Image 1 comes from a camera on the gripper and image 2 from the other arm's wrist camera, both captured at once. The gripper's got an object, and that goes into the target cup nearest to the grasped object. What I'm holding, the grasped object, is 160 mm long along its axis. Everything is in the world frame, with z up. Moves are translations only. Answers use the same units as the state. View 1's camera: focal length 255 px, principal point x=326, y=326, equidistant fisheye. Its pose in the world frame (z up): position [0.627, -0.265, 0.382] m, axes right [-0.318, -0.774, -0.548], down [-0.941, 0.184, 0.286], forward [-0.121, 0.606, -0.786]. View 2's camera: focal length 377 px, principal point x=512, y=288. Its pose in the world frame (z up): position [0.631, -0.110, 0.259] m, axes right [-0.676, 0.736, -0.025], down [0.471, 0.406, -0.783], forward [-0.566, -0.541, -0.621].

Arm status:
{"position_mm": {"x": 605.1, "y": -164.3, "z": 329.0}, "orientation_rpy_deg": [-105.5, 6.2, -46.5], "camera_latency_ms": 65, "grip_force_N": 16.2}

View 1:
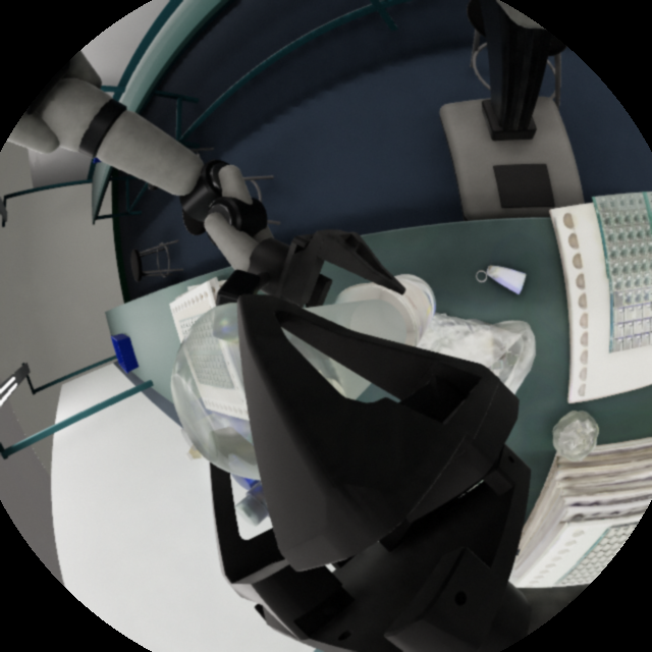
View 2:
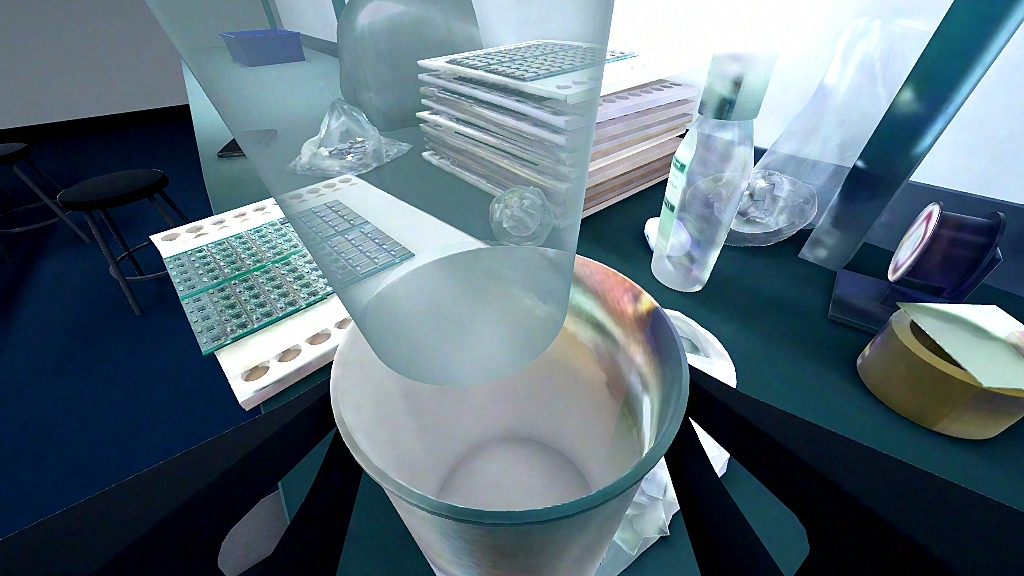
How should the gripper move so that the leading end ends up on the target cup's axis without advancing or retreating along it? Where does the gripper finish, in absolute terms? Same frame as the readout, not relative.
{"x": 602.5, "y": -151.9, "z": 329.0}
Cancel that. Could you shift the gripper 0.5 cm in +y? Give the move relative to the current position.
{"x": 0.0, "y": 5.0, "z": 0.0}
